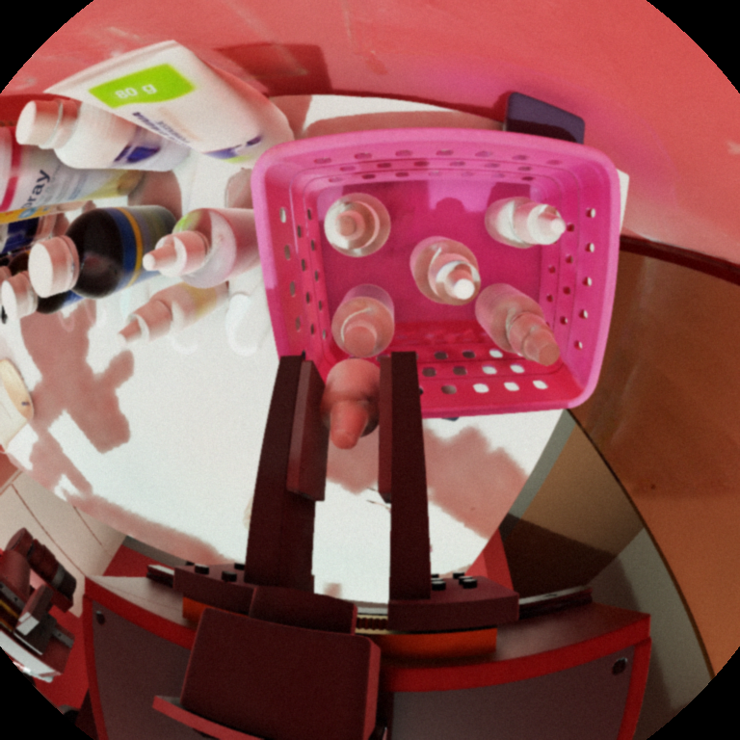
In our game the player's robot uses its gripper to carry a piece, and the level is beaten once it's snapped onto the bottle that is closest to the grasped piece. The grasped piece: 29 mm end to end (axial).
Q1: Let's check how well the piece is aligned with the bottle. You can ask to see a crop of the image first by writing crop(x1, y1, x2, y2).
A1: crop(250, 300, 430, 480)
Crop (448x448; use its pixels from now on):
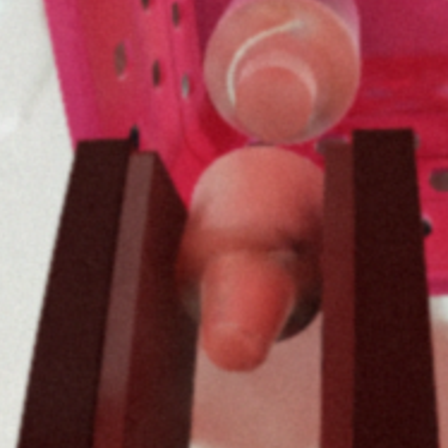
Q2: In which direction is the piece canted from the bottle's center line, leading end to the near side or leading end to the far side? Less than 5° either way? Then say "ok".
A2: ok
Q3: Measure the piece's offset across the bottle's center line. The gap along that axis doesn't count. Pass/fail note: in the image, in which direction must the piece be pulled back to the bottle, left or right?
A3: Left
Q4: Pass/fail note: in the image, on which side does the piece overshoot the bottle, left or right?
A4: Right
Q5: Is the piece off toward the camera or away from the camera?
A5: away from the camera
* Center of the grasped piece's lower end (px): (265, 211)
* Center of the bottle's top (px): (273, 103)
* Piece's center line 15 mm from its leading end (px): (251, 275)
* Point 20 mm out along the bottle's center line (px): (260, 153)
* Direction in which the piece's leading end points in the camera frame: [0.08, -0.46, 0.88]
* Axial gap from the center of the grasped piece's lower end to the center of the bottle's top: 33.8 mm
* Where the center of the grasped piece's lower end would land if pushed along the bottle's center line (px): (285, 115)
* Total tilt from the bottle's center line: 1.3°
